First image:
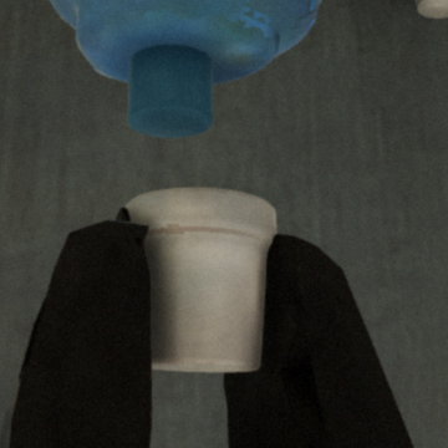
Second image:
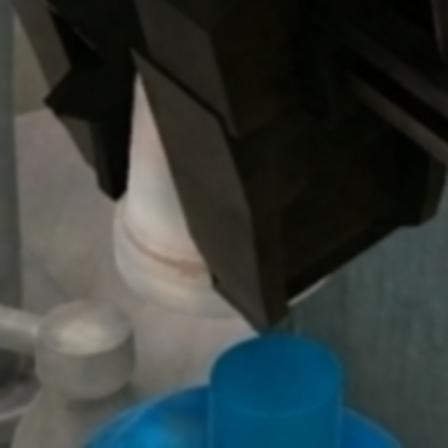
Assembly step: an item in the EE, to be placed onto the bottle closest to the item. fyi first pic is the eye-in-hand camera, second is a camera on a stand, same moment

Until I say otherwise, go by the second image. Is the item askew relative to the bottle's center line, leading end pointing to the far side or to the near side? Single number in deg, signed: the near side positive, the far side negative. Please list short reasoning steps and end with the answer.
If it were straight, the item would be seen about 56° from end-on
It's seen about 53° from end-on
Its rear end leans 56 - 53 = 3° to the near side, so its leading end points to the far side
So: -3

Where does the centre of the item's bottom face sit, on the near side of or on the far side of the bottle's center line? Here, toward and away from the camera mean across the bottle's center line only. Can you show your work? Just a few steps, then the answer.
The second image: leading end at (228,251), bottle at (276,371)
The first image: leading end at (199,210), bottle at (170,124)
Let g be the gap along the axis, d the offset away from the second image's camera, and s the offset to the right in the second image
s ≈ -5.9 mm
In the second image it looks 13.3 mm out along the axis: 0.79 g + 0.61 d + 0.01 s = 13.3
In the first image it looks 5.2 mm across the axis (right is positive): 0.63 d - 0.78 s = 5.2
Solving: g = 16.2 mm, d = 0.9 mm
So: far side
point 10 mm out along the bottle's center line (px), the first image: (169,178)
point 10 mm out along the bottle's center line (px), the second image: (279,301)
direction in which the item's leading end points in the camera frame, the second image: [-0.07, 0.87, 0.49]
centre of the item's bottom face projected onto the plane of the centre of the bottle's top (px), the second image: (225,366)
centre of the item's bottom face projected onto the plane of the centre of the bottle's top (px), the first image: (200,119)
